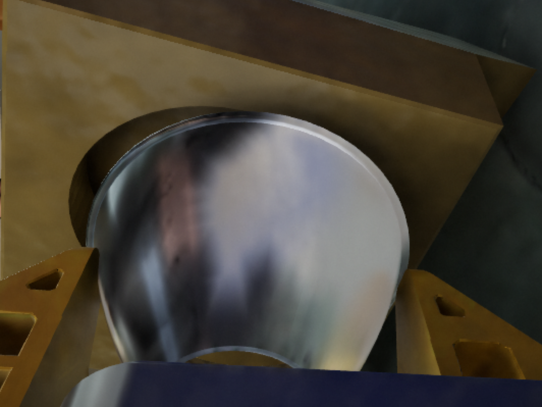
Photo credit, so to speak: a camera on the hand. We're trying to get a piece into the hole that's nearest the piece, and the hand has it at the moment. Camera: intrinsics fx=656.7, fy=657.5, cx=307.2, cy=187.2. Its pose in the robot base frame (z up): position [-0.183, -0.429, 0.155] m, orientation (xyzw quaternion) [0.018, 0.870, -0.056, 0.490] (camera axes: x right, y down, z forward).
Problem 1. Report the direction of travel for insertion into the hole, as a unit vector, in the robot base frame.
[0.59, -0.73, -0.34]

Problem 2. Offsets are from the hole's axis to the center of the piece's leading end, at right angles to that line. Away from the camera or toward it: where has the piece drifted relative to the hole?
Toward it

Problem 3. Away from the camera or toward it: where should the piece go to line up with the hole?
Away from it

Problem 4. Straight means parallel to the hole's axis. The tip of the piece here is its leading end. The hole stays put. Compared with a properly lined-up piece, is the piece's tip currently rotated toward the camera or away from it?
The tip is rotated 9.4° away from the camera.

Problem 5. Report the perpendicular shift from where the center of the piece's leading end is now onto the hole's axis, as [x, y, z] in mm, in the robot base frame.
[10.3, 5.5, 6.2]

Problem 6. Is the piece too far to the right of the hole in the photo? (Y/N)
Y

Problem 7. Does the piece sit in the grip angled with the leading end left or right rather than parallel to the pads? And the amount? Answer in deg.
right, 0.3°

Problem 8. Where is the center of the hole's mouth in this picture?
(215, 226)

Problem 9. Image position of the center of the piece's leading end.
(249, 256)

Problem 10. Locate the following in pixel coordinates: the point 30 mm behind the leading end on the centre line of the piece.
(241, 348)

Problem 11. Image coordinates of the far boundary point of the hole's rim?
(206, 316)

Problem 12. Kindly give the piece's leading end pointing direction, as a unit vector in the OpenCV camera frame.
[-0.02, -0.51, 0.86]

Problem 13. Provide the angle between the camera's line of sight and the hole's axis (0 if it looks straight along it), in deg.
44.3°

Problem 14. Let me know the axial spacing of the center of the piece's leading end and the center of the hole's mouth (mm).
18.4 mm

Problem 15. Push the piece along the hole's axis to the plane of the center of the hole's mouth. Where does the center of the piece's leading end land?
(254, 205)

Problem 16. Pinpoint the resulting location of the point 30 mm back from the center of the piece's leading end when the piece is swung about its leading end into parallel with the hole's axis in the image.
(239, 364)
